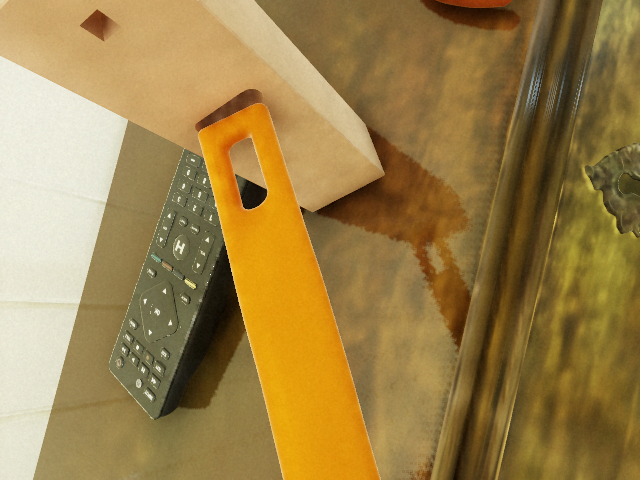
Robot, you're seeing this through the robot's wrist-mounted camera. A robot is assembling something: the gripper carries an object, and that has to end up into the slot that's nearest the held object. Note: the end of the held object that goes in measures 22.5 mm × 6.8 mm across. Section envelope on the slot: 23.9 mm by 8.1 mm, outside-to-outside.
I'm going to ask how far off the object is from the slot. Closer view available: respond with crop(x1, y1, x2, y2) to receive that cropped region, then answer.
crop(90, 40, 440, 390)
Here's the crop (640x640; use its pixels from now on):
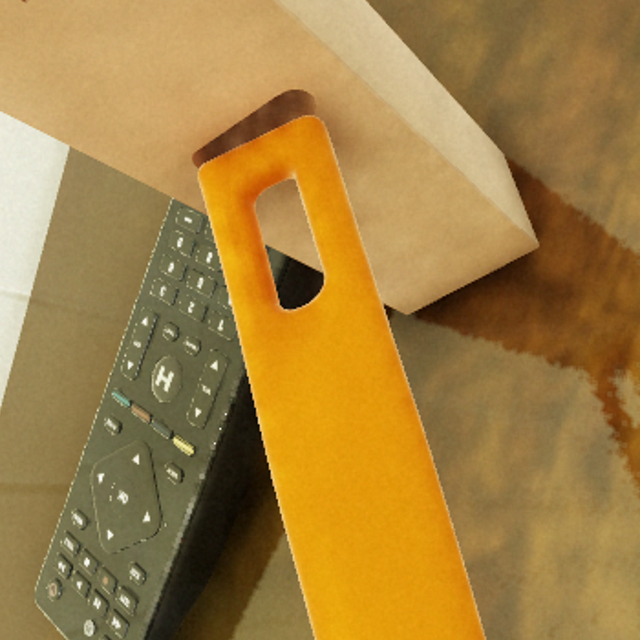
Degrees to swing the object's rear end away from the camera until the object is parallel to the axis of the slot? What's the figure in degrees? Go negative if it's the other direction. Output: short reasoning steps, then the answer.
If it were straight, the object would be seen about 52° from end-on
It's seen about 49° from end-on
Its rear end leans 52 - 49 = 3° toward the camera, so its leading end points away from the camera
Final answer: 3
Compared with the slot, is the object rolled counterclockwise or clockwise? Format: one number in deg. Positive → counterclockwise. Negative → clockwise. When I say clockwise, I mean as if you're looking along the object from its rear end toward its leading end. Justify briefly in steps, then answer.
Across its leading end, its midline runs from x=200, y=172 to x=319, y=114
Matched to the slot, that would run from x=209, y=179 to x=312, y=106
So it's rolled about 13° clockwise
Final answer: -13
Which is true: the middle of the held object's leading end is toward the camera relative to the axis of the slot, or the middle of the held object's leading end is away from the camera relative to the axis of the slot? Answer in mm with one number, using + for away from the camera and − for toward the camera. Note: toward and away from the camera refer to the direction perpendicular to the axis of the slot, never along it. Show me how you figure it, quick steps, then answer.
Leading end at x=259, y=144, slot at x=254, y=133
Gap along the axis ≈ 2.6 mm
Pushed straight in, it lands at x=255, y=131
Its miss has a component of 2.3 px toward the camera
Scale that way ≈ 4.11 px/mm
Offset = 2.3 / 4.11 = 0.6 mm
Final answer: -0.6
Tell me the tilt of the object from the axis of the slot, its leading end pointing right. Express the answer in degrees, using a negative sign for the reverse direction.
-1
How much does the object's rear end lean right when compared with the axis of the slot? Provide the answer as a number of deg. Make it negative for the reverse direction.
1
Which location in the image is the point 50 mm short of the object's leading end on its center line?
x=339, y=424
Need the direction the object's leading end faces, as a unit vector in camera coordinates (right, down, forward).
[-0.30, -0.87, 0.38]
